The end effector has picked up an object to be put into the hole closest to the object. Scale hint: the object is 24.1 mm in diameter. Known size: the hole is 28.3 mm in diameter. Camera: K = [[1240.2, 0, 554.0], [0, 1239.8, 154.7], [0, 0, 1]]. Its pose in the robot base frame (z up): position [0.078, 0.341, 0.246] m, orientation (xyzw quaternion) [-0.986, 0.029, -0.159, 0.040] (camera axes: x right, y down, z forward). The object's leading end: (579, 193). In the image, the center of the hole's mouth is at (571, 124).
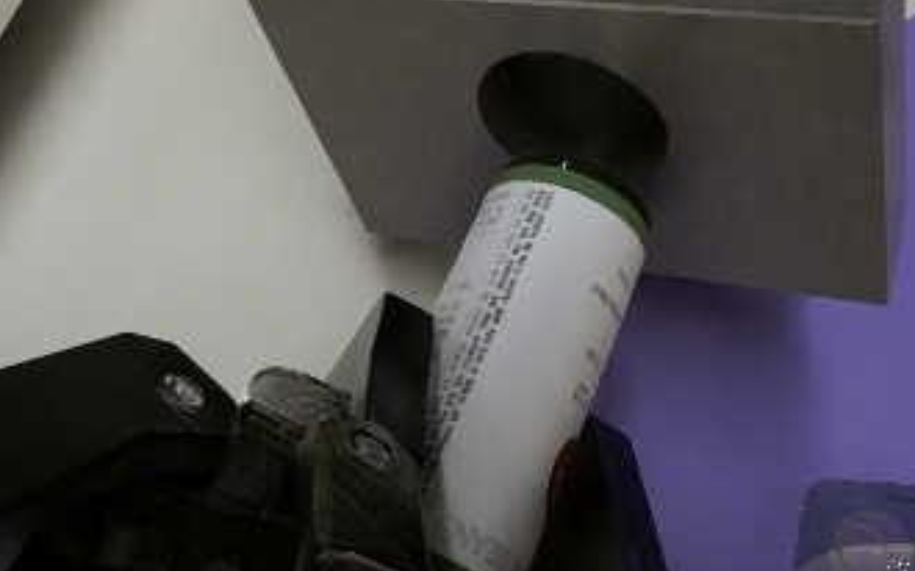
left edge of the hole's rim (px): (478, 86)
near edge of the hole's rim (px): (595, 62)
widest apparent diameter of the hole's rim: 201 px
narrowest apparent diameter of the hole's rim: 123 px
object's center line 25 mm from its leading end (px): (516, 343)
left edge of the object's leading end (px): (507, 162)
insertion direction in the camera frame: [0.31, -0.74, 0.59]
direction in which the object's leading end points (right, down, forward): [0.35, -0.79, 0.51]
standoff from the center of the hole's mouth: 4.3 mm
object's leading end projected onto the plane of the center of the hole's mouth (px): (588, 170)
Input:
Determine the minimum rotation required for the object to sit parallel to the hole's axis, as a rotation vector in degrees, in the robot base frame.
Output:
[-5, 3, -1]
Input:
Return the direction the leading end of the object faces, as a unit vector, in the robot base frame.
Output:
[0.52, 0.79, -0.31]
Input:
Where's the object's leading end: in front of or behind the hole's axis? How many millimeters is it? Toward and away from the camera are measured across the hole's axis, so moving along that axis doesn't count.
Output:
behind, 8.7 mm
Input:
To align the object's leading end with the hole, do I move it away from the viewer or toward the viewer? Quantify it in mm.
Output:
toward, 8.7 mm
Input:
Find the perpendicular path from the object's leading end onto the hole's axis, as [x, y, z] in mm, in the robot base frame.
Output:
[-4.4, 6.3, 6.3]
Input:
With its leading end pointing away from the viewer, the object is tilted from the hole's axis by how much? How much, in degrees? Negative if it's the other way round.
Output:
-5
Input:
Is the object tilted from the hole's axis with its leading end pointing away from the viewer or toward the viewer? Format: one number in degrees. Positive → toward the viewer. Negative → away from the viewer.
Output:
5
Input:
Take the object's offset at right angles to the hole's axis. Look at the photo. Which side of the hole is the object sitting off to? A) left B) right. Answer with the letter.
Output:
B
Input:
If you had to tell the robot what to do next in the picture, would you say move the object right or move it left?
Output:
I'd say move it left.
